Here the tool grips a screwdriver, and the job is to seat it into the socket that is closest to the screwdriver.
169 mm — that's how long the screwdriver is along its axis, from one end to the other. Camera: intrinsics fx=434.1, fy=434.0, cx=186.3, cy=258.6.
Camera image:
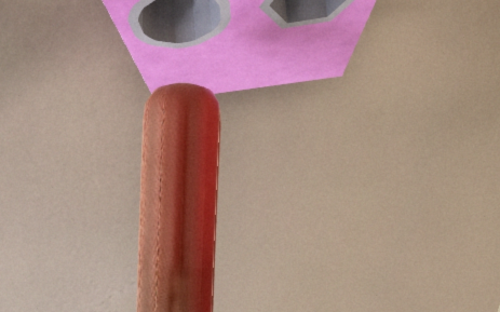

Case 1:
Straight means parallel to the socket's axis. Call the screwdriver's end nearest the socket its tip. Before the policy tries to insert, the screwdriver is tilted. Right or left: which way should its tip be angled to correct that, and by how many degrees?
Left, 7 degrees
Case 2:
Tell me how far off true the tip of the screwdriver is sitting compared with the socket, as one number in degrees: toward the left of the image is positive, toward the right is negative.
-7°
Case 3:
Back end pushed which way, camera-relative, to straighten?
Toward the camera.
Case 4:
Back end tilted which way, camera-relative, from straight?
Away from the camera.
